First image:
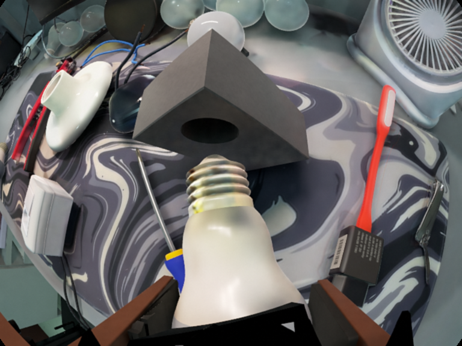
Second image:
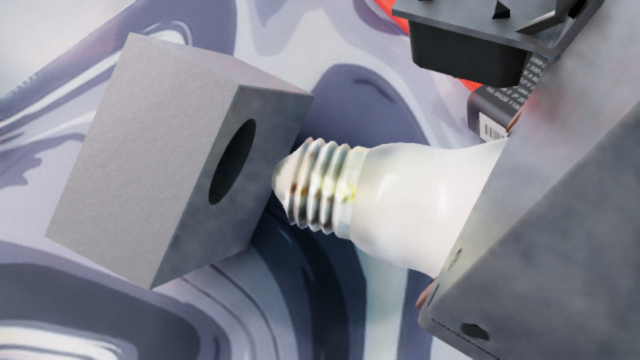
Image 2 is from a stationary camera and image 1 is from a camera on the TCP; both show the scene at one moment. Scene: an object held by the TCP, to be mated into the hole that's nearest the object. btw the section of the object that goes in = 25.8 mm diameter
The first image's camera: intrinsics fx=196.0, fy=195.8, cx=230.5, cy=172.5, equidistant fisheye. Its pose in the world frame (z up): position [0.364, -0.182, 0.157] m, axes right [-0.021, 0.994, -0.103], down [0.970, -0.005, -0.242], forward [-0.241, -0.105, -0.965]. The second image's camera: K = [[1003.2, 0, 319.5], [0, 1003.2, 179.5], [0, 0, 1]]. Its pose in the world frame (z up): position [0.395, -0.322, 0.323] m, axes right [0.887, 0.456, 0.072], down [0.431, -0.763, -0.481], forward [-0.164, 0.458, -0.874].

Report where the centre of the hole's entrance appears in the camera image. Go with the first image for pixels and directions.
(209, 132)
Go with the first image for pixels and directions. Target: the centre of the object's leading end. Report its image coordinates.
(213, 158)
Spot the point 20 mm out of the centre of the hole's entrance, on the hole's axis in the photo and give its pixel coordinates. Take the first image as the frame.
(207, 175)
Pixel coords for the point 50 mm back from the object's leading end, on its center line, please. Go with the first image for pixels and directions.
(232, 277)
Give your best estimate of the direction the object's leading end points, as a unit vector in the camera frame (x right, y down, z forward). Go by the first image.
[-0.16, -0.91, 0.37]
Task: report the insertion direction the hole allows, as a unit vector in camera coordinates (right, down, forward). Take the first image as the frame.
[0.02, -0.97, 0.24]
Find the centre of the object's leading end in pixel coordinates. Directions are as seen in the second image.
(275, 175)
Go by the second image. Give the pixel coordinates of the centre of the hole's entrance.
(232, 162)
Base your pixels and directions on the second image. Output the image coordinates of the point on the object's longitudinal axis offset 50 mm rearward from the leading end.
(450, 214)
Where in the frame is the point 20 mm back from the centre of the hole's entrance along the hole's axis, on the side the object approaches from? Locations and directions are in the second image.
(295, 192)
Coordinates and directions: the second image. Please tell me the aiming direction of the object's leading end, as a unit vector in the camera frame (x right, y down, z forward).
[-0.96, -0.21, 0.18]
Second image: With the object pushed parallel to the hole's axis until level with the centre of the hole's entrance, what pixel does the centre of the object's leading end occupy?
(236, 156)
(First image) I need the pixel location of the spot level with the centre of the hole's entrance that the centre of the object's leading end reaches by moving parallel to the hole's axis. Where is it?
(214, 132)
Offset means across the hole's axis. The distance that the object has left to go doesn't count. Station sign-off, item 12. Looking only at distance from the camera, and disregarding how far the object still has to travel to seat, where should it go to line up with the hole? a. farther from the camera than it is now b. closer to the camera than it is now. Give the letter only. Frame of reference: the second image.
b
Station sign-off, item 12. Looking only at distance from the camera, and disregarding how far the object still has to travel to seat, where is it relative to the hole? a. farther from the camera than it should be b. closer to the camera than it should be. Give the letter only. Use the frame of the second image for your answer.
a
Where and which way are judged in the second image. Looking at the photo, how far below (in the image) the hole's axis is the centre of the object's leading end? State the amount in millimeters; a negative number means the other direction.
-1.8
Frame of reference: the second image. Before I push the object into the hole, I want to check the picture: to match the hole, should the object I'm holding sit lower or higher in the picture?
lower
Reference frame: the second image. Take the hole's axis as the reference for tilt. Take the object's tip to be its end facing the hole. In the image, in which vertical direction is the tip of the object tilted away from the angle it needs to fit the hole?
Down
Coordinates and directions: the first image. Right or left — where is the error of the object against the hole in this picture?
Right
